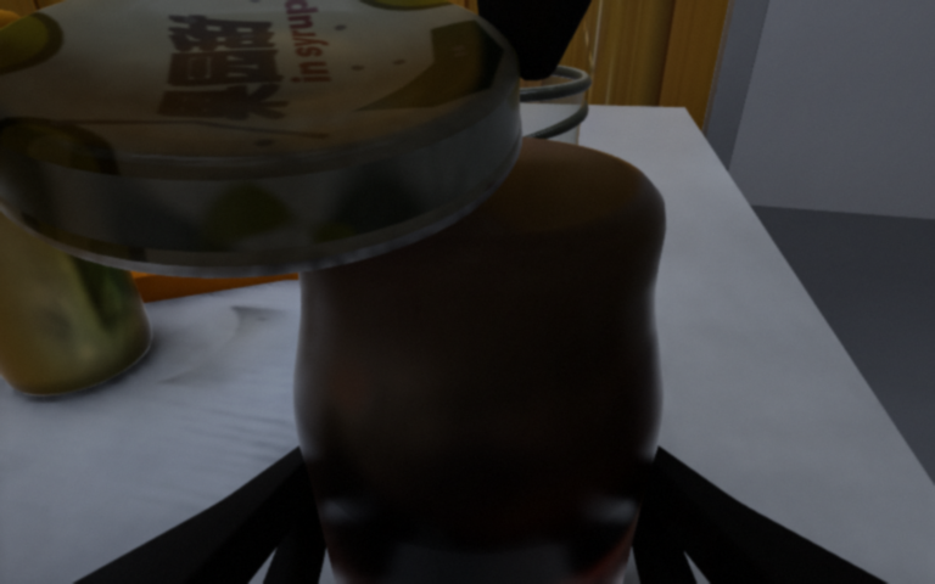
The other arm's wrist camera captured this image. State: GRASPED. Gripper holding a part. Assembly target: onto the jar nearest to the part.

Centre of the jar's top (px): x=476, y=172
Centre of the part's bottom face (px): x=283, y=121
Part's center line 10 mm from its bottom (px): x=267, y=35
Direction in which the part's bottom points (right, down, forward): [-0.06, 0.72, 0.69]
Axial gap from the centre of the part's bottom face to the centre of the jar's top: 0.9 cm
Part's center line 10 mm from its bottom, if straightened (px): x=266, y=31
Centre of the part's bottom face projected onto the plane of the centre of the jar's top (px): x=296, y=191

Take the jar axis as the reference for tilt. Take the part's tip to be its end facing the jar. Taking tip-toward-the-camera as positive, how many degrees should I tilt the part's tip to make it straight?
14 degrees

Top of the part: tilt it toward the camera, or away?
Away

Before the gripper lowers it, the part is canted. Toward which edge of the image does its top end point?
Right

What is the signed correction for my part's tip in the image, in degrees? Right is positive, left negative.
2°

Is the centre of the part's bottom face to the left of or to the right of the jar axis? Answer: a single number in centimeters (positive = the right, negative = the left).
-2.5

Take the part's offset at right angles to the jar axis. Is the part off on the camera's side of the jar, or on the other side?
the camera's side

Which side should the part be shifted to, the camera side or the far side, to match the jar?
The far side, 3 mm.
